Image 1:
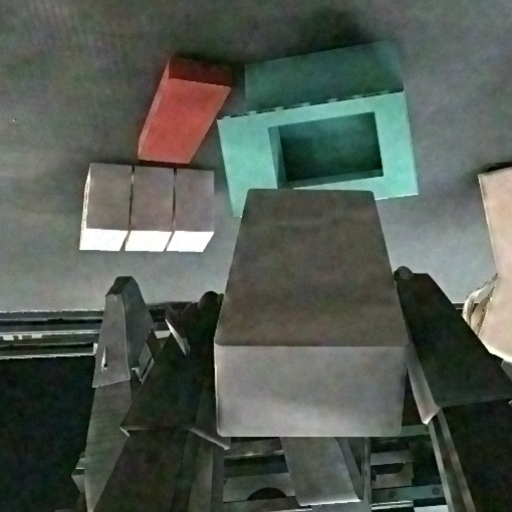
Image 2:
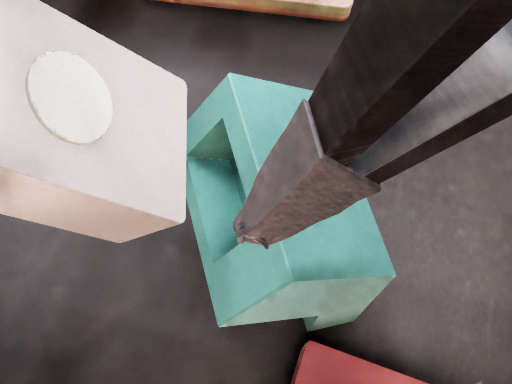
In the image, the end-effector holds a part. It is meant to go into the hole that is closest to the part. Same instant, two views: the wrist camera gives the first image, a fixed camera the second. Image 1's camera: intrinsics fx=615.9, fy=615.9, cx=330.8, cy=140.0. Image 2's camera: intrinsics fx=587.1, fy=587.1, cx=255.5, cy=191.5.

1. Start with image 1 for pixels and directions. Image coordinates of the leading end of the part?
[309, 222]

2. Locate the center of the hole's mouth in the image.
[325, 151]

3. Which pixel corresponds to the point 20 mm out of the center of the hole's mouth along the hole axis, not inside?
[316, 159]

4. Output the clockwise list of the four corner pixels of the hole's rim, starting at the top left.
[267, 127], [374, 111], [383, 176], [277, 190]

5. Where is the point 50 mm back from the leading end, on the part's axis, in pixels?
[310, 331]

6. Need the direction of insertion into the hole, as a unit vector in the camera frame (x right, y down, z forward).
[0.12, -0.11, 0.99]

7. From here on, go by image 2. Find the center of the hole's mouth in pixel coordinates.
[217, 190]

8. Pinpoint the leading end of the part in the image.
[155, 163]

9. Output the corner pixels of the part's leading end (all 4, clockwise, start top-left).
[130, 111], [187, 82], [186, 224], [123, 244]

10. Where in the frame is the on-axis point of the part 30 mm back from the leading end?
[39, 117]

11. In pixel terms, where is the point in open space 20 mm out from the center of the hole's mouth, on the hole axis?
[155, 186]

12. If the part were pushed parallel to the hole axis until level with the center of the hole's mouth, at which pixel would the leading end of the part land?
[253, 171]

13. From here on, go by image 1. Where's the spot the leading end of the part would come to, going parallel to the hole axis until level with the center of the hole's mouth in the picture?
[323, 201]

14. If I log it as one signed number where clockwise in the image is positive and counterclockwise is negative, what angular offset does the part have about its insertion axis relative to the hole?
11°

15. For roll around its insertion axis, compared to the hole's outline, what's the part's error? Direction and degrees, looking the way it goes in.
Clockwise 11°

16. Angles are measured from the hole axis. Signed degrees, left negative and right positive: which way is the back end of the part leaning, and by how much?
+8°

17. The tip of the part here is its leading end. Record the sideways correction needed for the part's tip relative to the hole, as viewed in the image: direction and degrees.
Right, 8°

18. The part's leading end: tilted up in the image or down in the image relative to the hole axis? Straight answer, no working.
Up

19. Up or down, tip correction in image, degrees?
Down 13°

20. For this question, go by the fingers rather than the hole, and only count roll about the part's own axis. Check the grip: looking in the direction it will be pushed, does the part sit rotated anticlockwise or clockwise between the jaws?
It sits rotated clockwise between the jaws.

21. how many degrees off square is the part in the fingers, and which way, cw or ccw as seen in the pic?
10° cw

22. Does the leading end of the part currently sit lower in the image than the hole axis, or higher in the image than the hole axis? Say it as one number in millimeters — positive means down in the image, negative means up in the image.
16.7

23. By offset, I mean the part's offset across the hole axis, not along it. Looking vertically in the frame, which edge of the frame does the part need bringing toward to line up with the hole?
The top edge
